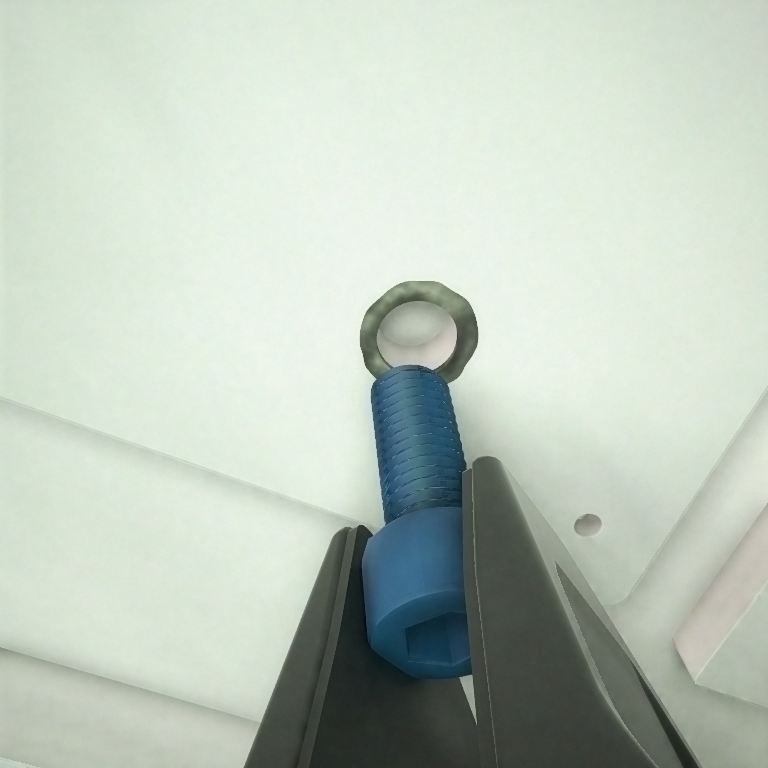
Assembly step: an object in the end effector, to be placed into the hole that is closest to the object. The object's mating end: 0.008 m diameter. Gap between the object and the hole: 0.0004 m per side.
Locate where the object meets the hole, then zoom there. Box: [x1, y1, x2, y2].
[80, 180, 530, 630]
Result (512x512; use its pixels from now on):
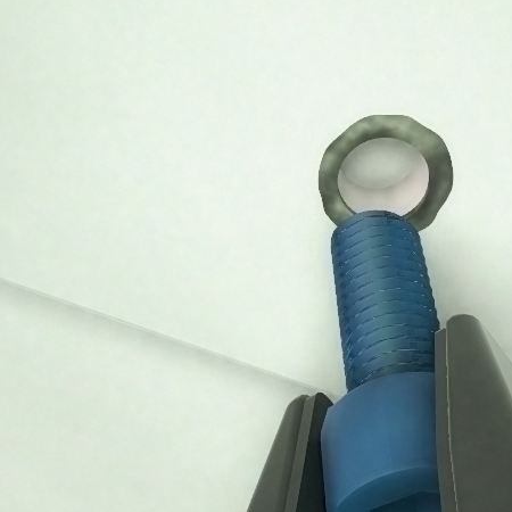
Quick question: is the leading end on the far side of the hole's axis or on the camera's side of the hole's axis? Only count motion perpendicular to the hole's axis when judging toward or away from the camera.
far side
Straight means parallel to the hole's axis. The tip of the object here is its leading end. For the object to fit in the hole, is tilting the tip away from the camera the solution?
Yes
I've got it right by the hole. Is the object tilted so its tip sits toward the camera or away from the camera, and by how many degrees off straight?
Tip toward the camera, 18°
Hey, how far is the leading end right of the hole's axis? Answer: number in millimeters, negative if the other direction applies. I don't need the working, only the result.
-2
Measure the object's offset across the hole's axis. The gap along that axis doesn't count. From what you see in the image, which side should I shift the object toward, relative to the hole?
The right
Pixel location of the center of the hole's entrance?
[383, 181]
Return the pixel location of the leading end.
[375, 242]
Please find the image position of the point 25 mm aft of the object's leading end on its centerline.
[415, 480]
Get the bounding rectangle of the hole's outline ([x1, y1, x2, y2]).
[337, 137, 429, 224]
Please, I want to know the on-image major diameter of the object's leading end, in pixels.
90 px
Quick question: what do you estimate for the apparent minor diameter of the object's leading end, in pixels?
66 px
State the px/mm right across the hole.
10.4
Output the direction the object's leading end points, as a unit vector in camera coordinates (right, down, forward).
[-0.09, -0.65, 0.75]
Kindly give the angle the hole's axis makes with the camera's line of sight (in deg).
21 degrees
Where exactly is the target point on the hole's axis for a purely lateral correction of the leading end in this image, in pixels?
[390, 212]
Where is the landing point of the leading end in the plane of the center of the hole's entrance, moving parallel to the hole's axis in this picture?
[369, 210]
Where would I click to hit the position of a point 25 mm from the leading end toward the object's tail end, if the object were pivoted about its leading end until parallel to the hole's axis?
[400, 401]
